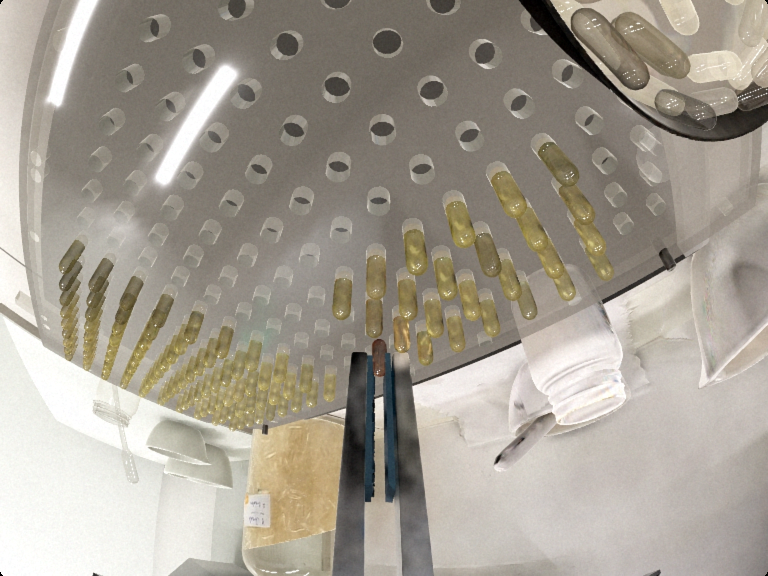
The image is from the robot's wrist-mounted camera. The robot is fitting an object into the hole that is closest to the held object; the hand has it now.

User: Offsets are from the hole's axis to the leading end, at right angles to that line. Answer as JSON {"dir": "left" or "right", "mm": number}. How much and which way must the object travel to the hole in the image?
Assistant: {"dir": "left", "mm": 3}

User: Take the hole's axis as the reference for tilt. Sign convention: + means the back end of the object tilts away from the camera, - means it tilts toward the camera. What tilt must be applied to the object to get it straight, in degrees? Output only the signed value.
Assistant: +20

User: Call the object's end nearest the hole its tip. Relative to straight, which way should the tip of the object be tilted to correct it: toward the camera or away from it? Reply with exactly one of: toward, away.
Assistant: toward

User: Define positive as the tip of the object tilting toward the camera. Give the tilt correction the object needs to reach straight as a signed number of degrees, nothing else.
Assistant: 20
